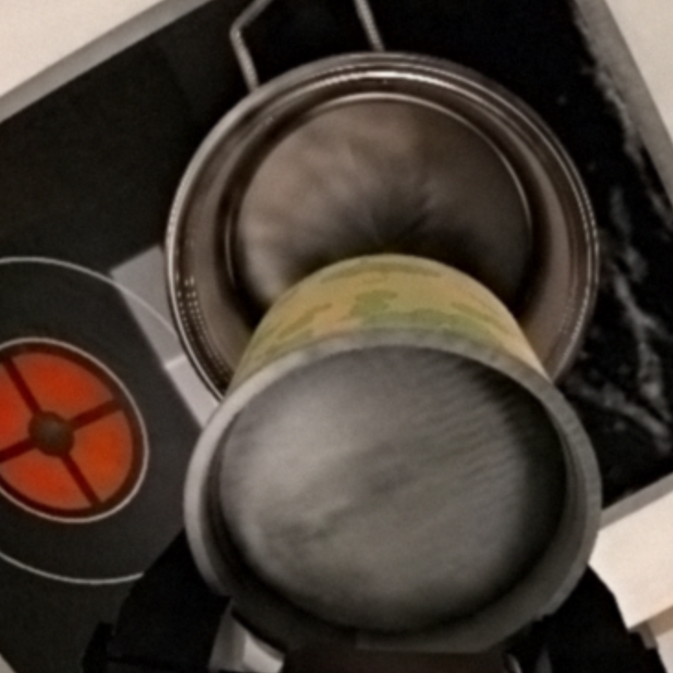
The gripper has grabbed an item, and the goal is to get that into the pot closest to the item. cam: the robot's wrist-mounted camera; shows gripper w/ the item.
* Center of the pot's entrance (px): [382, 276]
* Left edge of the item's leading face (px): [241, 397]
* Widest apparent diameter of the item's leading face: 293 px
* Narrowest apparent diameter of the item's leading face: 268 px
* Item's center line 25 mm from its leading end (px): [390, 446]
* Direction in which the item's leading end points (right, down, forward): [-0.01, -0.09, 1.00]
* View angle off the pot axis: 14°
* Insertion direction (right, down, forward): [-0.01, -0.09, 1.00]
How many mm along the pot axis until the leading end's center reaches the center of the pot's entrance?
Hard to tell from nearly end-on: about 0 to 13 mm. A look from the side would settle it.
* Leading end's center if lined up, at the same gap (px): [382, 287]
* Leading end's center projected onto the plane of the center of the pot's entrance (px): [388, 382]
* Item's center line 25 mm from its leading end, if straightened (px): [389, 447]
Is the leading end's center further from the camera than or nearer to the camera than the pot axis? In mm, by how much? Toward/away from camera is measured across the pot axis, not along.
Further, 25.3 mm
